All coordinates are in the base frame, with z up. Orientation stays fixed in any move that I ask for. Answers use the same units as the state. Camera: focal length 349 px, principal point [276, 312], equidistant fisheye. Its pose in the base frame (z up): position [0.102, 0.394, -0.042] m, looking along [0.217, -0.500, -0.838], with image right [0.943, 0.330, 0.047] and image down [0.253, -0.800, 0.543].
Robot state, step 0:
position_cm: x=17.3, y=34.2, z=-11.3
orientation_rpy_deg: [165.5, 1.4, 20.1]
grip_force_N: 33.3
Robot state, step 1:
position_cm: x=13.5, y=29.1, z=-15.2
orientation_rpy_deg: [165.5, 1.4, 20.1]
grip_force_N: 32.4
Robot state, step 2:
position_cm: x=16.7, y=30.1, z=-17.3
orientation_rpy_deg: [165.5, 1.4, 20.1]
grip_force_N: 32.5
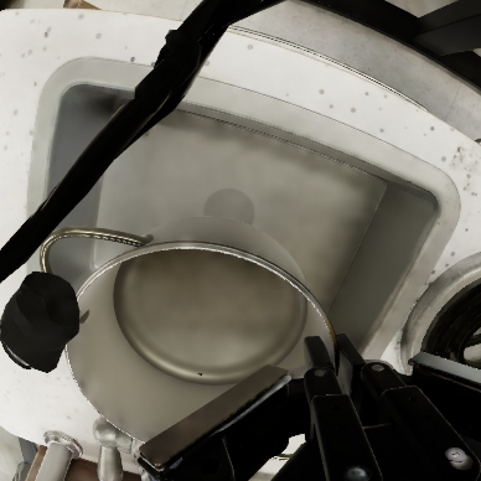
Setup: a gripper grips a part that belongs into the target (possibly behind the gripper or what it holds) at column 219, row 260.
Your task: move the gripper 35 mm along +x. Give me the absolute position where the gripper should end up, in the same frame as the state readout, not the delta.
x=20.2, y=30.1, z=-17.3
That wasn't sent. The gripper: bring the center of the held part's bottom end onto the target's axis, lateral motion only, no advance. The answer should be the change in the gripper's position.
x=-0.2, y=2.8, z=0.0
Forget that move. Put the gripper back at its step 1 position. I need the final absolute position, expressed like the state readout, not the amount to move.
x=13.5, y=29.1, z=-15.2
